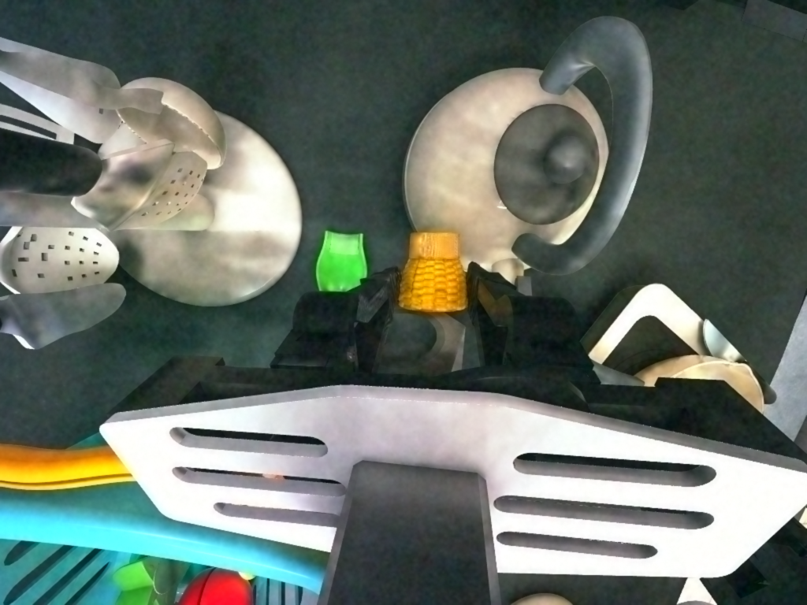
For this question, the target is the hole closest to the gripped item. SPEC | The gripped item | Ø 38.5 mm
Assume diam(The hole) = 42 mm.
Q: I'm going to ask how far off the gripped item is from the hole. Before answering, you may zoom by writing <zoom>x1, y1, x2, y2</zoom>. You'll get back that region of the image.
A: <zoom>290, 170, 550, 430</zoom>
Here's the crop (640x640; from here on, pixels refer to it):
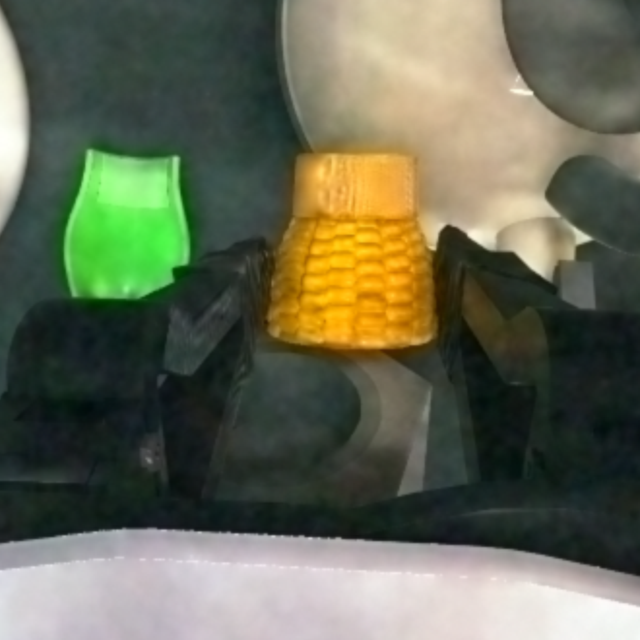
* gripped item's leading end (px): [351, 333]
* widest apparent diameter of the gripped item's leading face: 170 px
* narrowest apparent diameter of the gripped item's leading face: 34 px
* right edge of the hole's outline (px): [361, 403]
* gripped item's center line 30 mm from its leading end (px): [355, 198]
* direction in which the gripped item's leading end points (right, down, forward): [-0.01, 0.98, 0.19]
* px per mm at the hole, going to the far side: 2.8
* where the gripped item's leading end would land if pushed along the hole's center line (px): [350, 408]

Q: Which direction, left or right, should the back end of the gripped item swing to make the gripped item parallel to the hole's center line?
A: left

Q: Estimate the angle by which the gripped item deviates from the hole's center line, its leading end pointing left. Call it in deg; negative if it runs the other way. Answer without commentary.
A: +3

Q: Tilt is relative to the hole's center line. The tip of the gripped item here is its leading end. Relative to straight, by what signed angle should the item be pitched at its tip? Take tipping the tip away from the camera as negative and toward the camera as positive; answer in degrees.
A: -26°

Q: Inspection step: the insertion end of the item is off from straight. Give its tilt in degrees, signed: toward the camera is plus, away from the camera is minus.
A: 26°
